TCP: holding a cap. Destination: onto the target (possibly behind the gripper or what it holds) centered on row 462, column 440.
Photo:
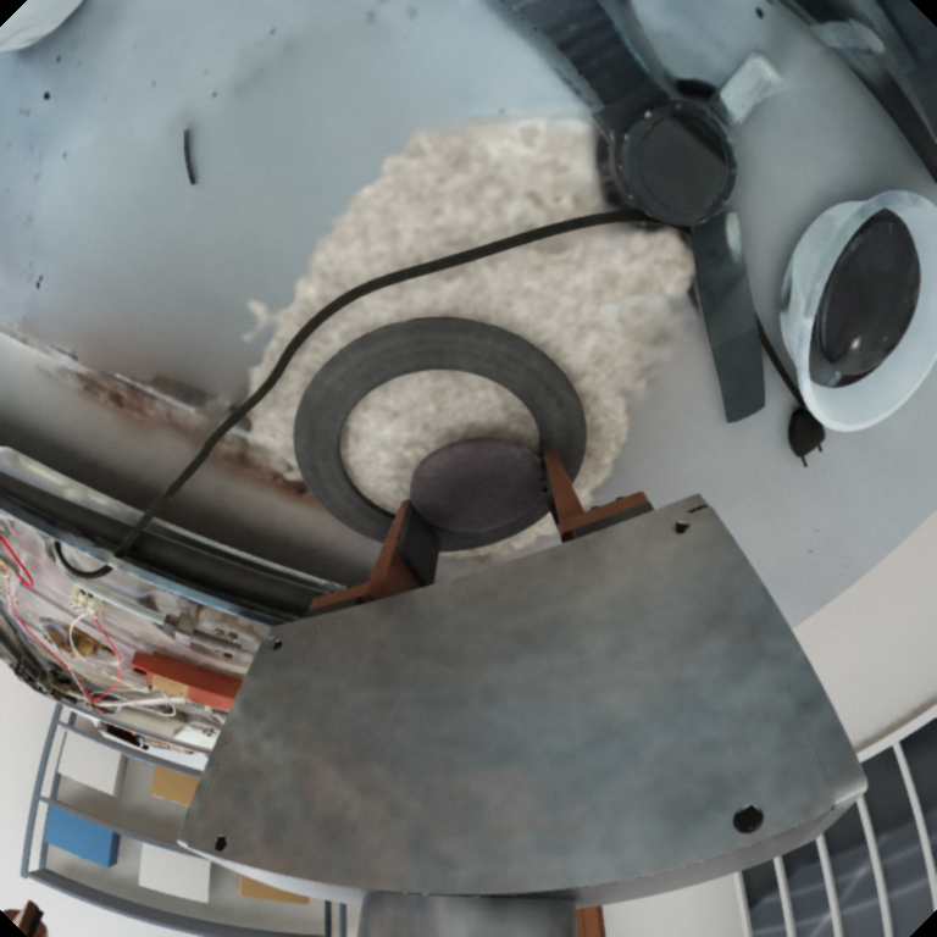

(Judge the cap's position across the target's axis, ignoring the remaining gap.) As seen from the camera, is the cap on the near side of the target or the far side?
far
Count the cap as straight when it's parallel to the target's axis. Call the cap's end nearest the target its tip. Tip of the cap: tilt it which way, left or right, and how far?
2° to the right
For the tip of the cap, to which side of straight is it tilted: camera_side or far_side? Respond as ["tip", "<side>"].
["tip", "camera_side"]
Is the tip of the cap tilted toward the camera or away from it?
toward
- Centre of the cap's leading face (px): (477, 484)
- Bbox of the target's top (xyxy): [295, 324, 584, 553]
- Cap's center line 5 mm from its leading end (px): (478, 493)
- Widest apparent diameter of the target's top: 290 px
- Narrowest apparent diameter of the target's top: 228 px
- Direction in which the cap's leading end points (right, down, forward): [-0.10, -0.73, 0.68]
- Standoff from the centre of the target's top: 3.6 mm
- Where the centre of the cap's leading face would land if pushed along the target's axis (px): (476, 479)
